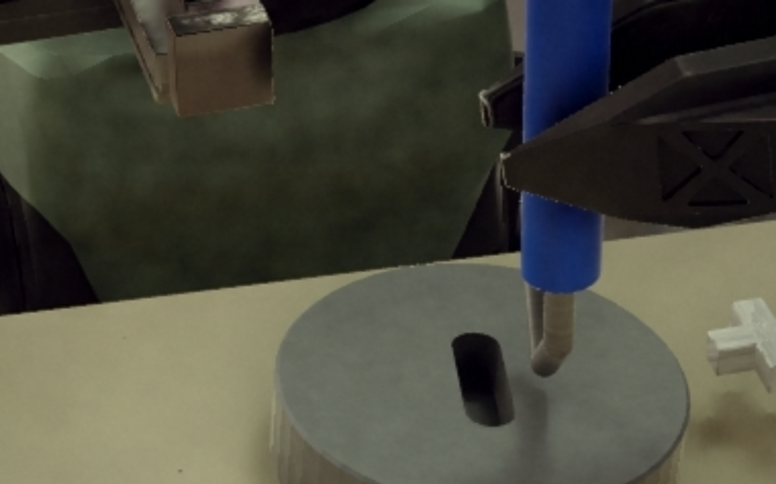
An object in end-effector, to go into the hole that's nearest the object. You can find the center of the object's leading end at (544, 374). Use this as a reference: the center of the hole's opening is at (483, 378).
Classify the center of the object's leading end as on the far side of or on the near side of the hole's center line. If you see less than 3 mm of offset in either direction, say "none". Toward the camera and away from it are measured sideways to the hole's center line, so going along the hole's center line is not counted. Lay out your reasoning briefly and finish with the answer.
Leading end at (544, 374), hole at (483, 378)
Gap along the axis ≈ 3.2 mm
Pushed straight in, it lands at (542, 389)
Its miss has a component of 3.6 px to the near side
Scale that way ≈ 3.47 px/mm
Offset = 3.6 / 3.47 = 1.0 mm
=> none
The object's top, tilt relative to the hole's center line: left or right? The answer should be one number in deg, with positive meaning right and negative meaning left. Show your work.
Leading end at (544, 374)
50 mm back along its center line: (551, 120)
If it were straight, that would be at (577, 123)
The difference has a component of 26.1 px left
At about 6.27 px/mm, that's 26.1 / 6.27 = 4.2 mm
Its top leans asin(4.2 / 50) = 5° that way, so its leading end points right
=> -5
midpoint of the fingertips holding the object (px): (493, 122)
